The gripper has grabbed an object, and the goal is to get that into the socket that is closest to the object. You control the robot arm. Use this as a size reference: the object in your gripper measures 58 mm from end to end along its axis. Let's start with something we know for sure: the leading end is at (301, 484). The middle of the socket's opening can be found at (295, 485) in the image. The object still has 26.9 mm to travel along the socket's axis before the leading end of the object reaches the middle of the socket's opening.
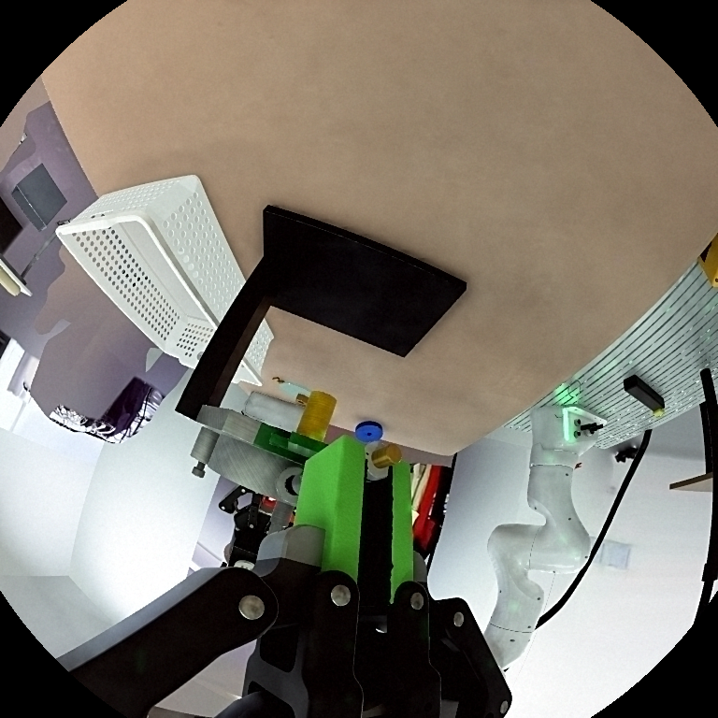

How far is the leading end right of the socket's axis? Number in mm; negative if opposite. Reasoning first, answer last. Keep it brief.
Leading end at (301, 484), socket at (295, 485)
Gap along the axis ≈ 26.9 mm
Pushed straight in, it lands at (299, 484)
Its miss has a component of 4.0 px right
Scale that way ≈ 1.91 px/mm
Offset = 4.0 / 1.91 = 2.1 mm
Answer: 2.1
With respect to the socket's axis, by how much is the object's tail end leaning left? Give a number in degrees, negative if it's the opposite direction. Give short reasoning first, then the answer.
Leading end at (301, 484)
50 mm back along its center line: (376, 460)
If it were straight, that would be at (311, 485)
The difference has a component of 68.5 px right
At about 3.44 px/mm, that's 68.5 / 3.44 = 19.9 mm
Its tail end leans asin(19.9 / 50) = 23° that way, so its leading end points left
Answer: -23
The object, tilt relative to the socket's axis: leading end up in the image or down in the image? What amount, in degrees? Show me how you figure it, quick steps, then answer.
Leading end at (301, 484)
50 mm back along its center line: (376, 460)
If it were straight, that would be at (311, 485)
The difference has a component of 28.1 px up in the image
At about 3.42 px/mm, that's 28.1 / 3.42 = 8.2 mm
Its tail end leans asin(8.2 / 50) = 9° that way, so its leading end points down in the image
Answer: Down, 9°
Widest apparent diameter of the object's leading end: 23 px
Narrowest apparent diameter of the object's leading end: 20 px
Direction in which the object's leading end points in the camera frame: [-0.60, 0.47, 0.64]
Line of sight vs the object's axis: 28°
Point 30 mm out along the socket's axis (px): (297, 485)
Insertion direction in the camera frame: [-0.24, 0.40, 0.88]
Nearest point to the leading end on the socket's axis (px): (297, 485)
